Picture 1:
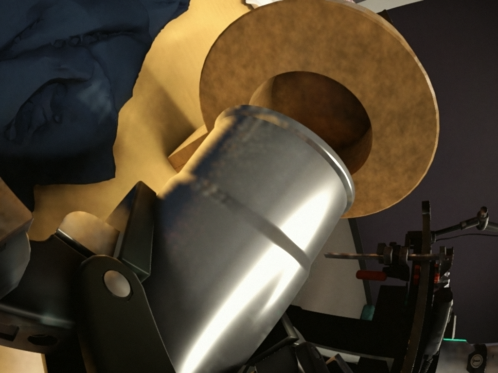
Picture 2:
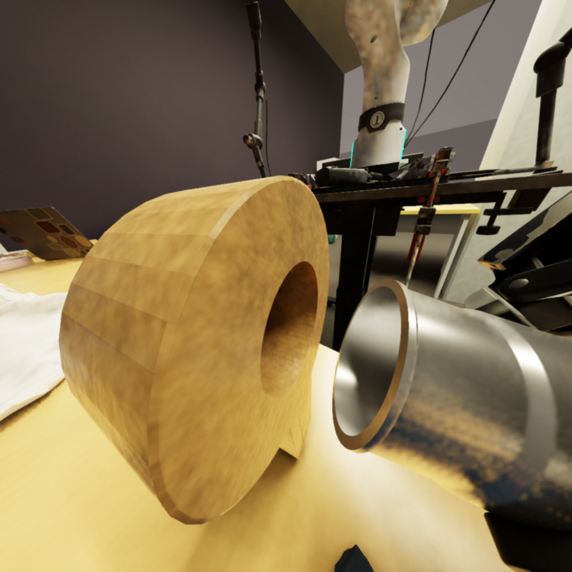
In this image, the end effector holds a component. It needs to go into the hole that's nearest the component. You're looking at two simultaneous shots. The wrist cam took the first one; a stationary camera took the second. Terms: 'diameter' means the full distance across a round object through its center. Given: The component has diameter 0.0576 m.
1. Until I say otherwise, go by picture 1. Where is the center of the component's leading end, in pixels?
(280, 167)

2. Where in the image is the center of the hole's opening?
(306, 134)

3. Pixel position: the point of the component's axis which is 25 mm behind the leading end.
(241, 223)

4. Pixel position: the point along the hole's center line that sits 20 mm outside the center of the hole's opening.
(291, 161)

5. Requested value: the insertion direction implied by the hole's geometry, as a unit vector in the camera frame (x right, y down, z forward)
[0.45, -0.68, 0.58]

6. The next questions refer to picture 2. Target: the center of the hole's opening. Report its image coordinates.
(298, 326)

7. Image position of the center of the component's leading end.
(359, 350)

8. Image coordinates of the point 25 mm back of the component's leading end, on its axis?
(430, 378)

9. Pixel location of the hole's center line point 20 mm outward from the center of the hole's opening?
(344, 339)

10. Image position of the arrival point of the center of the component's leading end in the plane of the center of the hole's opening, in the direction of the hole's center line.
(296, 332)

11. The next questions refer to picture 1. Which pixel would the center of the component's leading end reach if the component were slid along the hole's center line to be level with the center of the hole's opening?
(301, 131)

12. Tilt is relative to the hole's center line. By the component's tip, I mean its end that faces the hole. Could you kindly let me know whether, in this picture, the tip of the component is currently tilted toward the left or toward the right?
The tip is tilted toward the right.

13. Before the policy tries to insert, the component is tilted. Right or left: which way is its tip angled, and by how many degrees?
Right, 5 degrees

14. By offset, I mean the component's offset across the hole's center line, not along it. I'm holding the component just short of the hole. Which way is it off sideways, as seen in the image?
Left.

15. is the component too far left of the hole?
yes

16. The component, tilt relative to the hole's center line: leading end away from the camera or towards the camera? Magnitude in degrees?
18° towards

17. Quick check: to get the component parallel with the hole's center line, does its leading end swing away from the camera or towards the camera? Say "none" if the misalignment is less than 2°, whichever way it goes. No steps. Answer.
Away

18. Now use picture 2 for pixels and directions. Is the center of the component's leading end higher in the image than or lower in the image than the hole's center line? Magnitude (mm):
3 mm lower

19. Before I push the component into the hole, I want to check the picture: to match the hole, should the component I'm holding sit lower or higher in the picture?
higher
